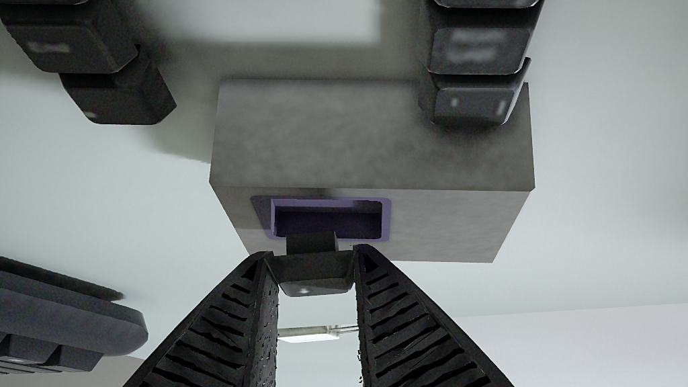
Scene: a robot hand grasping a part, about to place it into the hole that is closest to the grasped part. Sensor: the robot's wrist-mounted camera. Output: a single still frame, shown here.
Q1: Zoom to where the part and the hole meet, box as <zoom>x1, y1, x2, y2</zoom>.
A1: <zoom>140, 127, 400, 387</zoom>
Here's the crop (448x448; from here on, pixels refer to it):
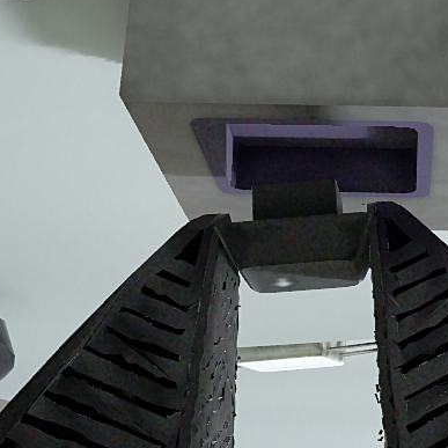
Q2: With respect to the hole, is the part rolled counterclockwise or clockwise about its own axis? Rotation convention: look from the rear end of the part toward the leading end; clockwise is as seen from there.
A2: Counterclockwise
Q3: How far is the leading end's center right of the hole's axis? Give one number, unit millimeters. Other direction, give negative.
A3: -2.2
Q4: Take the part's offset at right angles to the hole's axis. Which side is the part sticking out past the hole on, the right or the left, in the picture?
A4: left
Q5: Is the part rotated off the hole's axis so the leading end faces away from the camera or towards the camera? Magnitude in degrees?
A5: 0 deg
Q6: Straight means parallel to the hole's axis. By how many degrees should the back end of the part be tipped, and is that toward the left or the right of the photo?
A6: 6°, toward the left.
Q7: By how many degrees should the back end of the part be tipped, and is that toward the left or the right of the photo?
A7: 6°, toward the left.
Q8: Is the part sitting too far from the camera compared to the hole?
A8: Yes
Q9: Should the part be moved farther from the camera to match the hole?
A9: No
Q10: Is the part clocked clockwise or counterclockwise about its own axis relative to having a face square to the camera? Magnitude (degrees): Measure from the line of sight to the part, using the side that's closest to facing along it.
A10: Counterclockwise, 6 deg
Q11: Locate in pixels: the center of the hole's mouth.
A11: [317, 160]
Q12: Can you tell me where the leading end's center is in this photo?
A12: [298, 194]
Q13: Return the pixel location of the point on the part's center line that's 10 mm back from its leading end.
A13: [302, 275]
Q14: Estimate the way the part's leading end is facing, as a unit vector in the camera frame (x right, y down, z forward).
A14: [-0.06, -0.93, 0.35]
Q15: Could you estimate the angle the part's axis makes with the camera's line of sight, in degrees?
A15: 73 deg
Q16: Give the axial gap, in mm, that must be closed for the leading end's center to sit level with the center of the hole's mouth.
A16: 3.4 mm
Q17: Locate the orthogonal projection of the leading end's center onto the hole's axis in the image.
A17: [316, 187]
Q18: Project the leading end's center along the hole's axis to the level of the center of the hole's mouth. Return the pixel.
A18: [299, 168]
